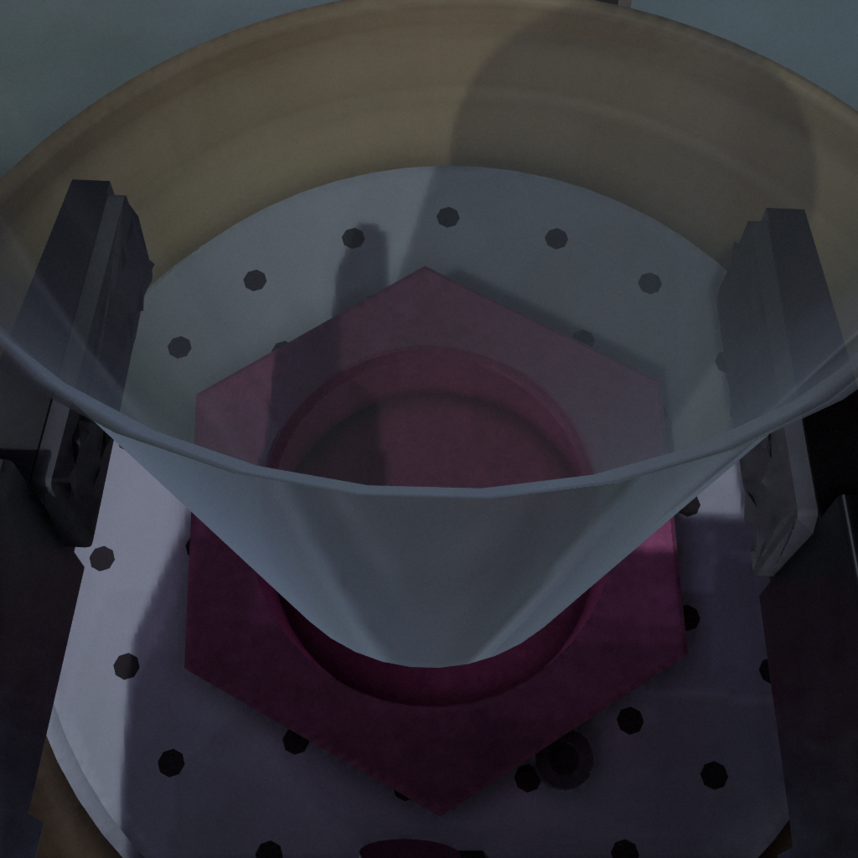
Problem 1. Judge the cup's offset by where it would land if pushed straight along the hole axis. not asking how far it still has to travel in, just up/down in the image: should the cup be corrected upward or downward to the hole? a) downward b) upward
a
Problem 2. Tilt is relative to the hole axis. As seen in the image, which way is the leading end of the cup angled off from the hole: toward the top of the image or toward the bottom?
bottom
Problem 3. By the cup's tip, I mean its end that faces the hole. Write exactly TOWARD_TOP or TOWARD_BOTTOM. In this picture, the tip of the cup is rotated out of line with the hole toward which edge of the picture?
TOWARD_BOTTOM
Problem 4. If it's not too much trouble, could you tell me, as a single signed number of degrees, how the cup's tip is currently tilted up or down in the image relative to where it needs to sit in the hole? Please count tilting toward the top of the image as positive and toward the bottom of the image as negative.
-6°
